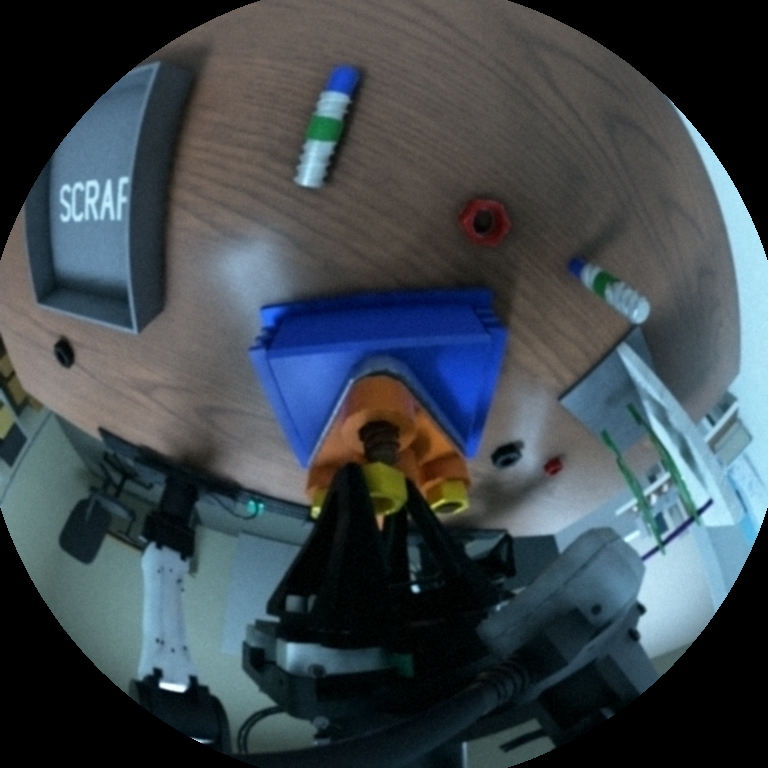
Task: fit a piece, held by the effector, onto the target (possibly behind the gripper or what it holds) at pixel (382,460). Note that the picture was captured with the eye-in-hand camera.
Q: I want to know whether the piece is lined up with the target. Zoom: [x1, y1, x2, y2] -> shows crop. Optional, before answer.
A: [290, 420, 390, 520]
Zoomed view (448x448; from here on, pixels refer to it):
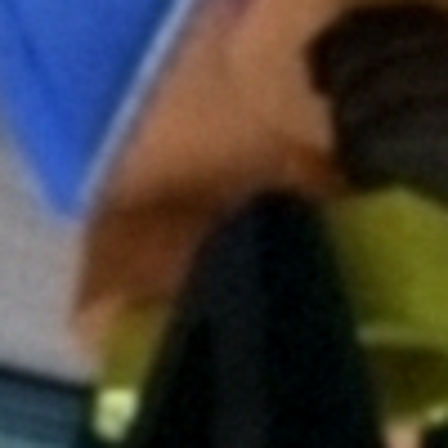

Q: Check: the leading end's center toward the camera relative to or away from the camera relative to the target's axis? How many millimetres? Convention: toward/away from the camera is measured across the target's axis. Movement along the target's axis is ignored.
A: Away, 6 mm

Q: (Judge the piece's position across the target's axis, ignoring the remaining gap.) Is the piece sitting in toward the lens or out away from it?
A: out
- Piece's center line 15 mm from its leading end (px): x=374, y=378
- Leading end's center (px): x=366, y=262

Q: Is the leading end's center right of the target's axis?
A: No

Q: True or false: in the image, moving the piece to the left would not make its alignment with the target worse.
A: False
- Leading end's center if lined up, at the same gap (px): x=415, y=235
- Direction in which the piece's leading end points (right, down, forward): [-0.08, -0.66, 0.74]
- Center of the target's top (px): x=413, y=179
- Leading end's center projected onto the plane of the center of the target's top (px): x=366, y=208
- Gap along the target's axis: 8 mm

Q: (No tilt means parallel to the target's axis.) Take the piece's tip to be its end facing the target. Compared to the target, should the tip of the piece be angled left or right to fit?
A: Right.
